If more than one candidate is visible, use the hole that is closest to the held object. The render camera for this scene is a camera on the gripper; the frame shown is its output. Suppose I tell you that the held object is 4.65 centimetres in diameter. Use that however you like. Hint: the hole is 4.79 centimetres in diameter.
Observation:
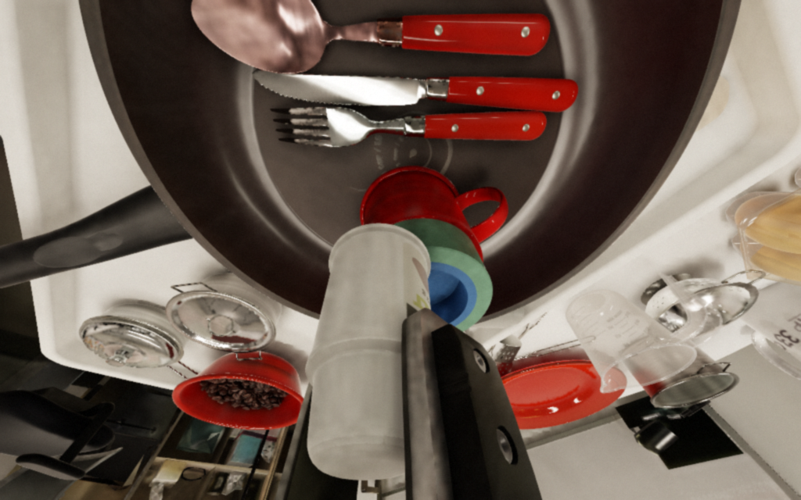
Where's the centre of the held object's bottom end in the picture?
(380, 266)

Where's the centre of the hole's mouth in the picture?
(423, 303)

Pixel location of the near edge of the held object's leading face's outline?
(374, 222)

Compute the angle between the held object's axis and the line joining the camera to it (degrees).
40

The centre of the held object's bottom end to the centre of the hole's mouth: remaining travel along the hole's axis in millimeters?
1 mm

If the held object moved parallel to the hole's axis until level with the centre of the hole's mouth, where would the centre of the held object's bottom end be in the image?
(380, 264)

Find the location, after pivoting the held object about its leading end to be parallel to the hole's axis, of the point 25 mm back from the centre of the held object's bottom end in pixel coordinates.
(377, 307)

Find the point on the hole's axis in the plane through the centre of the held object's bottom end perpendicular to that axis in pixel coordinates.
(423, 305)

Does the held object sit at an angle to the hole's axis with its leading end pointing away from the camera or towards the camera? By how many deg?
0°

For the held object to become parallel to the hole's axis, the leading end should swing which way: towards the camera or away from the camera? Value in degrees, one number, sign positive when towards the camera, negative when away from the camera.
0

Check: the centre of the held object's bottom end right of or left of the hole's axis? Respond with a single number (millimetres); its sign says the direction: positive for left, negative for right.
21

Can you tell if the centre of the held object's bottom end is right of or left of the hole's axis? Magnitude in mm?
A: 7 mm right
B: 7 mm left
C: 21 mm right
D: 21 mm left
D

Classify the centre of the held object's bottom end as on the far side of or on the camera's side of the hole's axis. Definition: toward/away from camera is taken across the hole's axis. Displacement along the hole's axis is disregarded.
camera's side
